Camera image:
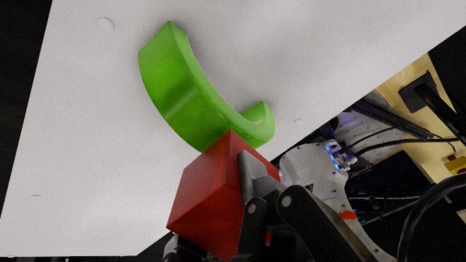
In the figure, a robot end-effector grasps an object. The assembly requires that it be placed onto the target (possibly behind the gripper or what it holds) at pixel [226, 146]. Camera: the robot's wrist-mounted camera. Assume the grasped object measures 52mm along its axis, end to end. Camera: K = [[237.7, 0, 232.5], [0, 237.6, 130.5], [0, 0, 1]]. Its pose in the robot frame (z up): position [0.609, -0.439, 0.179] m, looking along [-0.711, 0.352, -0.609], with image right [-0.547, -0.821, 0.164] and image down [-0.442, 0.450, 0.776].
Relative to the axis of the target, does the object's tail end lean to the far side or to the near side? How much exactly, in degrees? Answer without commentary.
21° to the near side

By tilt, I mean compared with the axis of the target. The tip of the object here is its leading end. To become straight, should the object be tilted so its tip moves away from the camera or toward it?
It should be tilted so its tip moves toward the camera.

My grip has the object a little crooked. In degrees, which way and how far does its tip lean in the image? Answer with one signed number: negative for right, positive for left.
-8°

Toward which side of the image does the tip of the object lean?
Right

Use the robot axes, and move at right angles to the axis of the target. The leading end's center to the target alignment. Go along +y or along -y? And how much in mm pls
1.0 mm -y

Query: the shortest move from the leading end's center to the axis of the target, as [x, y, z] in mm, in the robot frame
[1.8, -1.0, 0.0]

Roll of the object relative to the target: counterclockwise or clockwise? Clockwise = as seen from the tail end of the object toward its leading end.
counterclockwise

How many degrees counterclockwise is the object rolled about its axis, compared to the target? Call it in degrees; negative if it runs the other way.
4

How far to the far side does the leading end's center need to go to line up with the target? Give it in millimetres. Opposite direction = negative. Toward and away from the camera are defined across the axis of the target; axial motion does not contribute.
-2.1

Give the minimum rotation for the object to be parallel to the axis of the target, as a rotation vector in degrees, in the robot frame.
[-3, -22, 0]

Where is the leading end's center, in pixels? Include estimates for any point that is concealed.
[230, 169]

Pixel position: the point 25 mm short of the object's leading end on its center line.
[229, 194]

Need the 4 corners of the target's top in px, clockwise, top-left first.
[197, 152], [236, 127], [255, 139], [218, 162]

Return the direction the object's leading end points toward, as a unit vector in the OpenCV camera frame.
[0.02, -0.53, 0.85]

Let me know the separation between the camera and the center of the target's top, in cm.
18.9 cm

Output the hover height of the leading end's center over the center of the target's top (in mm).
19.5

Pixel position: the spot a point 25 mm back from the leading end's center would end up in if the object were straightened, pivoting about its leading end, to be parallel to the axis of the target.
[236, 200]

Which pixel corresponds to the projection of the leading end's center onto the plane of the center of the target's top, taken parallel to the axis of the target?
[227, 147]
